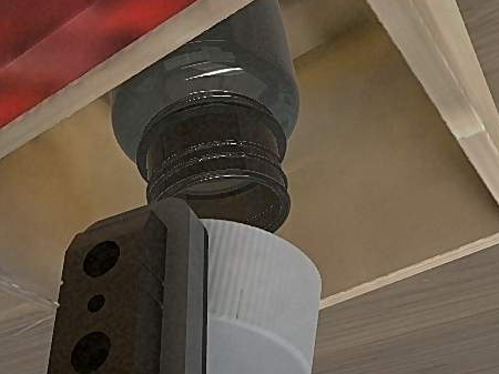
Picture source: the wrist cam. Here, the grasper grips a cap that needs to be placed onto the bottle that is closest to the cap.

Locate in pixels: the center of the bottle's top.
(220, 218)
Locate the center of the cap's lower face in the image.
(223, 275)
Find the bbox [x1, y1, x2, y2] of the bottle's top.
[149, 175, 291, 254]
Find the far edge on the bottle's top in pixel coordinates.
(225, 254)
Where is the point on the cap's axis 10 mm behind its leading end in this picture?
(214, 322)
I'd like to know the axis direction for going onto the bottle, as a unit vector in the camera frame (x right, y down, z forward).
[-0.10, -0.88, 0.46]
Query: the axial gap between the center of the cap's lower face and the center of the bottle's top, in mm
25.5
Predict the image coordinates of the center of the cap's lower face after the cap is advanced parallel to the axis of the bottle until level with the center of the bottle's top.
(208, 166)
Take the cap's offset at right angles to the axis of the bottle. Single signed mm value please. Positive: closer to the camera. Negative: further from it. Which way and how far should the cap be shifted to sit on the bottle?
-20.0
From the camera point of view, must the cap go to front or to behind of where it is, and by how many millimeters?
To behind, 20.0 mm
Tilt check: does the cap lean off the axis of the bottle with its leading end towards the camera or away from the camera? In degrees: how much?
3.7° away
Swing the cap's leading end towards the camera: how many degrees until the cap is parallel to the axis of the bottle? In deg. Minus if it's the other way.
3.7
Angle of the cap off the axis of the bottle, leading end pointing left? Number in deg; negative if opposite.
-16.2
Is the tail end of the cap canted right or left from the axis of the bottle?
Left
